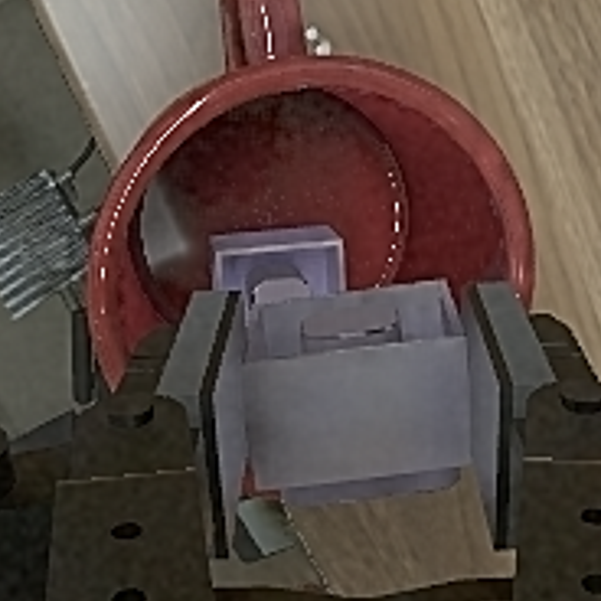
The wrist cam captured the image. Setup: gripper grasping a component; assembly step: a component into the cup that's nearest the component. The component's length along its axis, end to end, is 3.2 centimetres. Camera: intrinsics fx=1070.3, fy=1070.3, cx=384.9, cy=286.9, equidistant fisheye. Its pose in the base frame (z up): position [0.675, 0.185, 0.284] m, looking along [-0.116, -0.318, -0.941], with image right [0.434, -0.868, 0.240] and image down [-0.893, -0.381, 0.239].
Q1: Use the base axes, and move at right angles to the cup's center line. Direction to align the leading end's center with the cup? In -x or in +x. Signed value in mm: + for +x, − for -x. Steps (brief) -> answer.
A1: Move right ≈ 1.0 mm, along [0.45, -0.89, 0.00]
Move down in the image ≈ -0.3 mm, along [-0.89, -0.45, 0.00]
x: 1.0 × 0.45 + -0.3 × -0.89 = 0.7 mm
Answer: 0.7
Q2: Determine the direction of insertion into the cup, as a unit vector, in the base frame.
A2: [0.00, 0.00, -1.00]
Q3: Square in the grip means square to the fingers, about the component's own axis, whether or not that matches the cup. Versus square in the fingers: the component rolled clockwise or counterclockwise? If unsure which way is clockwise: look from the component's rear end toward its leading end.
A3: Counterclockwise
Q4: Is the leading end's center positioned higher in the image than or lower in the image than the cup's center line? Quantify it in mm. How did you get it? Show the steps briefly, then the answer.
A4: Leading end at x=356, y=346, cup at x=321, y=289
Gap along the axis ≈ 37.6 mm
Pushed straight in, it lands at x=315, y=291
Its miss has a component of 1.7 px down in the image
Scale that way ≈ 4.86 px/mm
Offset = 1.7 / 4.86 = 0.3 mm
Answer: Lower, 0.3 mm
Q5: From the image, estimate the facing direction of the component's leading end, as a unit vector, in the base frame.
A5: [0.10, -0.18, -0.98]
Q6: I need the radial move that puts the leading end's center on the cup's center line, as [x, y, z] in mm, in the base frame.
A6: [0.8, -0.8, 0.0]
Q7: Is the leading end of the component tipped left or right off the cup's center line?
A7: Right
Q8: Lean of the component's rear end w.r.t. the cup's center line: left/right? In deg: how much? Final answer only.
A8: Left, 12°
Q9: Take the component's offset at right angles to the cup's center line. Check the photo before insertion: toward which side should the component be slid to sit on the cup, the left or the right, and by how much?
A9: The right, 1.0 mm
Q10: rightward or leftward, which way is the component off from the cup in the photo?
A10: leftward
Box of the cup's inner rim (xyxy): [113, 83, 514, 478]
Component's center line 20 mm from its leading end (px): x=357, y=387
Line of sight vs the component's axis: 18°
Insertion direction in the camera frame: [-0.24, -0.24, 0.94]
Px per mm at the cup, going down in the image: 4.9
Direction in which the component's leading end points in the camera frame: [-0.04, -0.25, 0.97]
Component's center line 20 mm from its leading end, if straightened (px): x=385, y=385
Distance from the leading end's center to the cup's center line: 1.1 mm
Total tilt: 12°
